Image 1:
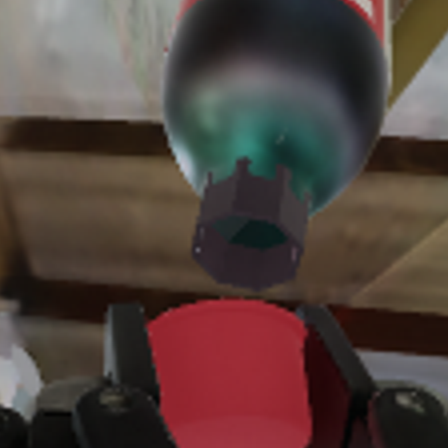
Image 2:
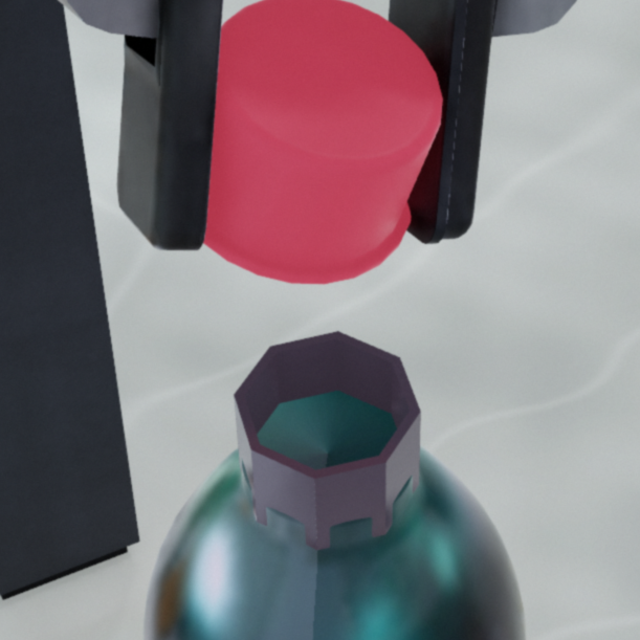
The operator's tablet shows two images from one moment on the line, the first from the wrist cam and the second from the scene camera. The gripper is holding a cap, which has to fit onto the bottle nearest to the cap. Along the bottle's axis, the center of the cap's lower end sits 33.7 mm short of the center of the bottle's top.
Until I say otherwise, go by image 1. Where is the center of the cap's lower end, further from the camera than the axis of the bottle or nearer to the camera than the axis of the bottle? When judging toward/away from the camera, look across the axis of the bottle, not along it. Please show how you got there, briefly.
Image 1: leading end at (220, 344), bottle at (245, 252)
Image 2: leading end at (287, 186), bottle at (325, 402)
Let g be the gap along the axis, d the offset away from image 1's camera, and s the offset to the right in image 1
s ≈ -1.6 mm
In image 1 it looks 17.7 mm out along the axis: 0.73 g + 0.68 d = 17.7
In image 2 it looks 28.2 mm out along the axis: 0.62 g - 0.75 d + 0.22 s = 28.2
Solving: g = 33.7 mm, d = -10.2 mm
Final answer: nearer
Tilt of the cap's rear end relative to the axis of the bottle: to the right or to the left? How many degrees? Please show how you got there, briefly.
Leading end at (220, 344)
20 mm back along its center line: (227, 442)
If it were straight, that would be at (202, 434)
The difference has a component of 26.9 px to the right
At about 5.67 px/mm, that's 26.9 / 5.67 = 4.7 mm
Its rear end leans asin(4.7 / 20) = 14° that way, so its leading end points to the left
Final answer: 14° right
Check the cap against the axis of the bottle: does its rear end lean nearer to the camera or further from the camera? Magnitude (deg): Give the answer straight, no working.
7° further
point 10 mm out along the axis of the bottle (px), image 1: (239, 286)
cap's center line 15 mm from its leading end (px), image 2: (316, 108)
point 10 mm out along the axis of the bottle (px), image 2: (324, 356)
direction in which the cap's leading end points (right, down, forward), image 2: [-0.20, 0.60, 0.78]
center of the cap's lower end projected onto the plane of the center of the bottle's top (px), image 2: (293, 352)
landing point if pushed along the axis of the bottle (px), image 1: (244, 219)
